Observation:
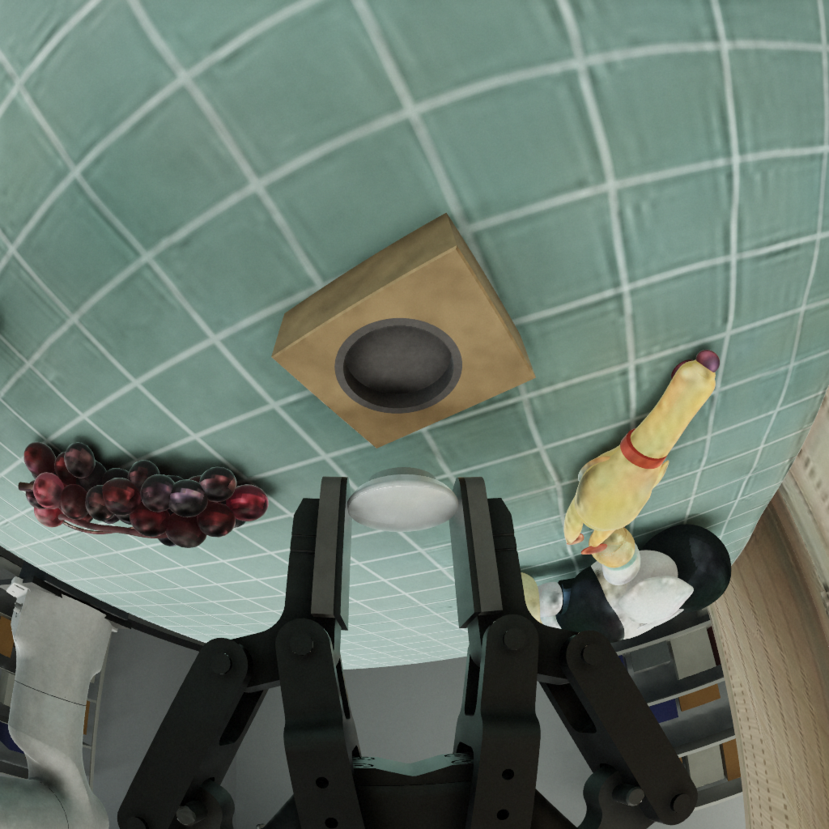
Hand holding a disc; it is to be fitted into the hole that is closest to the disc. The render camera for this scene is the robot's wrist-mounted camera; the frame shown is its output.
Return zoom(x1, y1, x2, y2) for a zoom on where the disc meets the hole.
zoom(280, 230, 620, 570)
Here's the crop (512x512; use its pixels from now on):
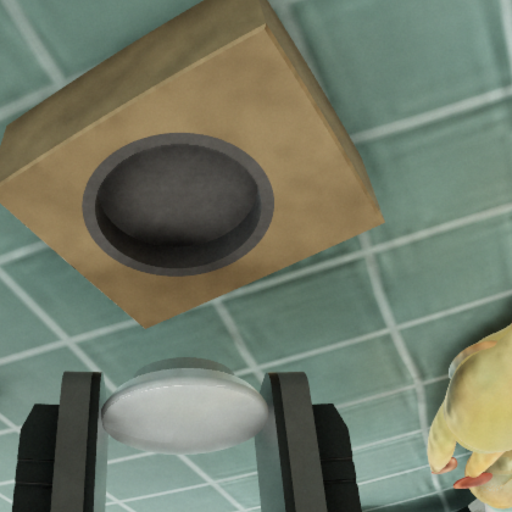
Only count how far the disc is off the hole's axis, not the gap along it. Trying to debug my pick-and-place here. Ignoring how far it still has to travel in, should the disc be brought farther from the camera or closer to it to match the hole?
Closer
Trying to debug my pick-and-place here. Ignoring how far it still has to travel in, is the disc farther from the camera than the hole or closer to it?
Farther
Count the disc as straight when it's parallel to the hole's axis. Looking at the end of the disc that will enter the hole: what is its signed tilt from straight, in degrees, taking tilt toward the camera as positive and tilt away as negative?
4°
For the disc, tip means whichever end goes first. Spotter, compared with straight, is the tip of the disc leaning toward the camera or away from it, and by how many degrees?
Toward the camera, 4°
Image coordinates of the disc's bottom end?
(183, 384)
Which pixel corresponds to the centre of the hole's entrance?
(178, 211)
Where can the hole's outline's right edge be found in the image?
(261, 209)
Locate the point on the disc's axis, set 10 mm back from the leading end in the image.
(185, 434)
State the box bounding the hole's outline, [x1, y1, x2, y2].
[95, 144, 261, 268]
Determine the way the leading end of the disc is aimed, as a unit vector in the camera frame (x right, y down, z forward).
[-0.04, -0.79, 0.61]
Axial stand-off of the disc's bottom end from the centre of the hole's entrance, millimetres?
29.9 mm
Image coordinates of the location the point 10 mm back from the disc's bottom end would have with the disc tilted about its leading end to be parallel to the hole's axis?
(185, 432)
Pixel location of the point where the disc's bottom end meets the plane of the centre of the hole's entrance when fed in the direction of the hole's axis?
(179, 263)
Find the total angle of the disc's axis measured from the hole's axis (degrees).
4°
